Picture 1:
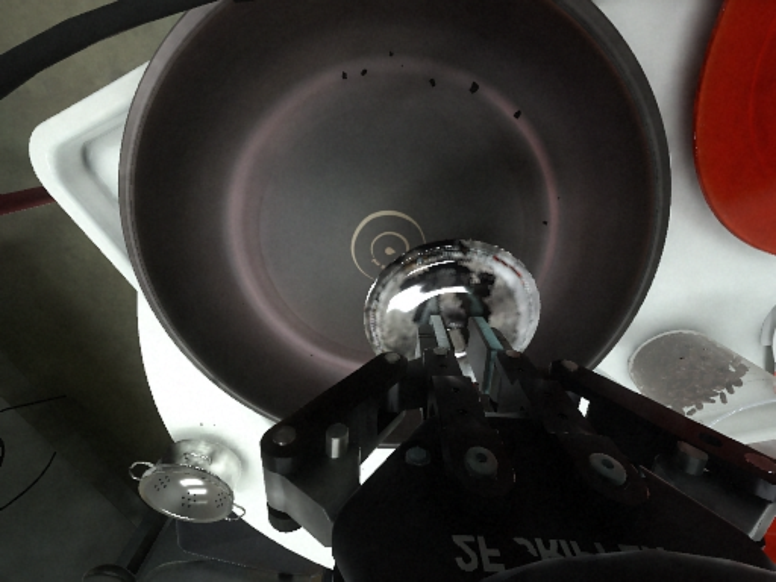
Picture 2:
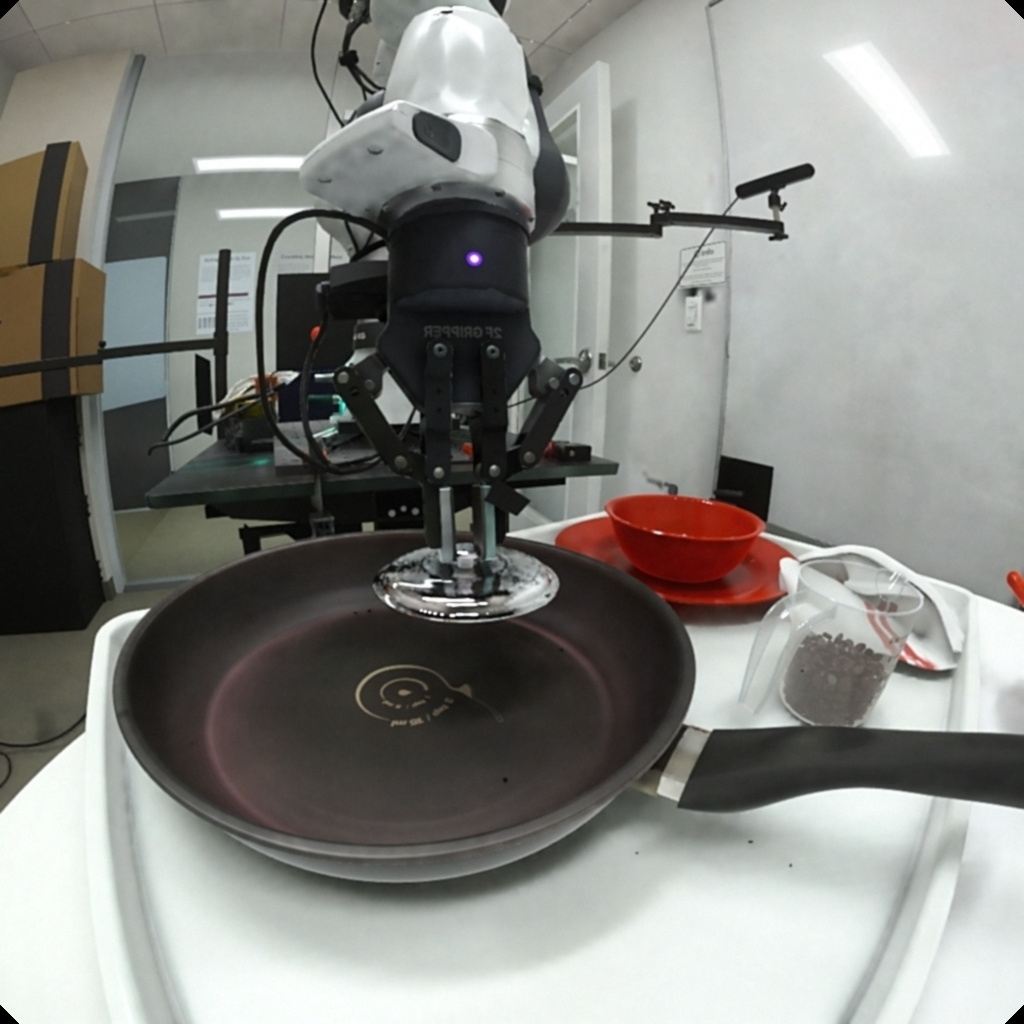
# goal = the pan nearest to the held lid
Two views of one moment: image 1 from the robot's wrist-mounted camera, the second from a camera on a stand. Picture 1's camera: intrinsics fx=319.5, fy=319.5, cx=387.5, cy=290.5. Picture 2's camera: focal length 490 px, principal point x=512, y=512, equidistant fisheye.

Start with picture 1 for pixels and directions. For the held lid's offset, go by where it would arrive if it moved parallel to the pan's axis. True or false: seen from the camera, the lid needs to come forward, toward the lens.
True
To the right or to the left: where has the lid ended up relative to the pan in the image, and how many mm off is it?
To the right, 33.7 mm
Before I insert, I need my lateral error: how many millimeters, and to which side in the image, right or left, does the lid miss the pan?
33.7 mm, right
